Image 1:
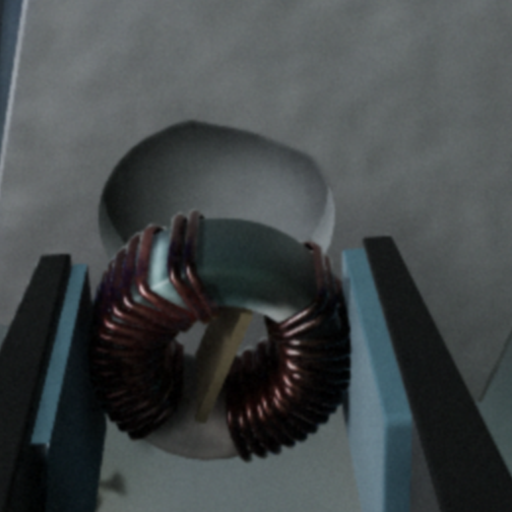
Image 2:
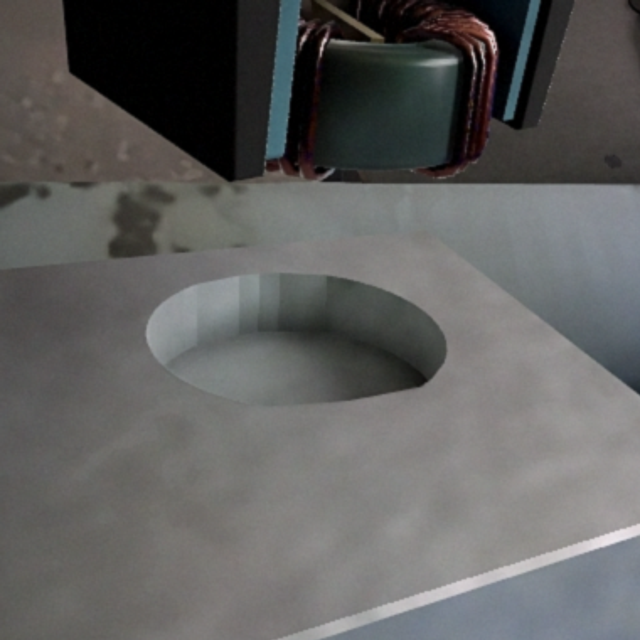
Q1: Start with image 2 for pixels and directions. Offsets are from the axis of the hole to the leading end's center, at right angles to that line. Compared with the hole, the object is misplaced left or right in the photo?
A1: Right

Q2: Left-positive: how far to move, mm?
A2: 3 mm

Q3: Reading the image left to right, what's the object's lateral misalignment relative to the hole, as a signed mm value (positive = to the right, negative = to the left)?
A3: +3 mm

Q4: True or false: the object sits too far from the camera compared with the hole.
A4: False

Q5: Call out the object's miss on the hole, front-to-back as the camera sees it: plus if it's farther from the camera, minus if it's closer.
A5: -4 mm
